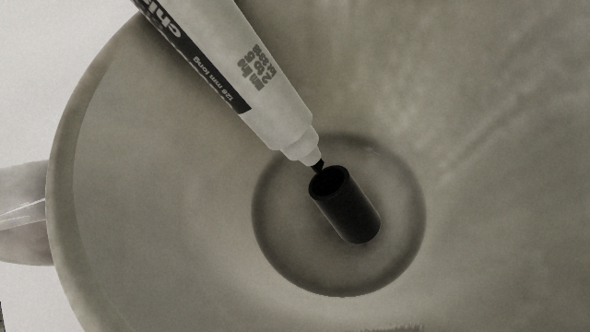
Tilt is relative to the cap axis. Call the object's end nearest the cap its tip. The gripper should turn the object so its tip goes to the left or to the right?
So the tip goes to the left.

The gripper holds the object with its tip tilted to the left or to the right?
The tip is tilted to the right.
